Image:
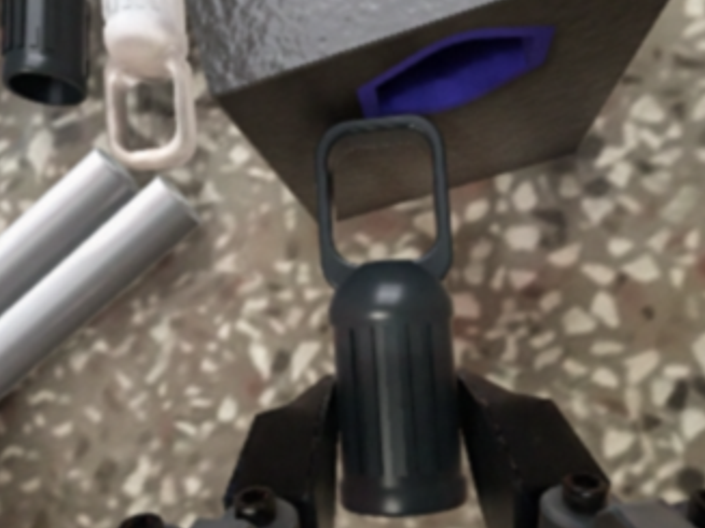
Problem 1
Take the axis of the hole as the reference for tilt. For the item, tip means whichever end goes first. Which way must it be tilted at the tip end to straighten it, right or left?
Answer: left

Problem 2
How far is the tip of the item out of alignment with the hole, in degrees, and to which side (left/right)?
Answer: 10 degrees, right

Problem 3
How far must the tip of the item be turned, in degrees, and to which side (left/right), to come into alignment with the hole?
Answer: 10 degrees, left

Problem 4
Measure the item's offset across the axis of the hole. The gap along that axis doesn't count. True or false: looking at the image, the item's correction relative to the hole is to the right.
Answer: True

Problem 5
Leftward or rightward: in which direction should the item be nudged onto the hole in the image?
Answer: Rightward

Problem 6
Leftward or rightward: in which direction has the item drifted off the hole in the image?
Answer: Leftward

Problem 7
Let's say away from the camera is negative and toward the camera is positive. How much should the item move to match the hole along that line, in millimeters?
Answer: +5.2 mm

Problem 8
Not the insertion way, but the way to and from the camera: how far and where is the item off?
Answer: 5.2 mm too far from the camera
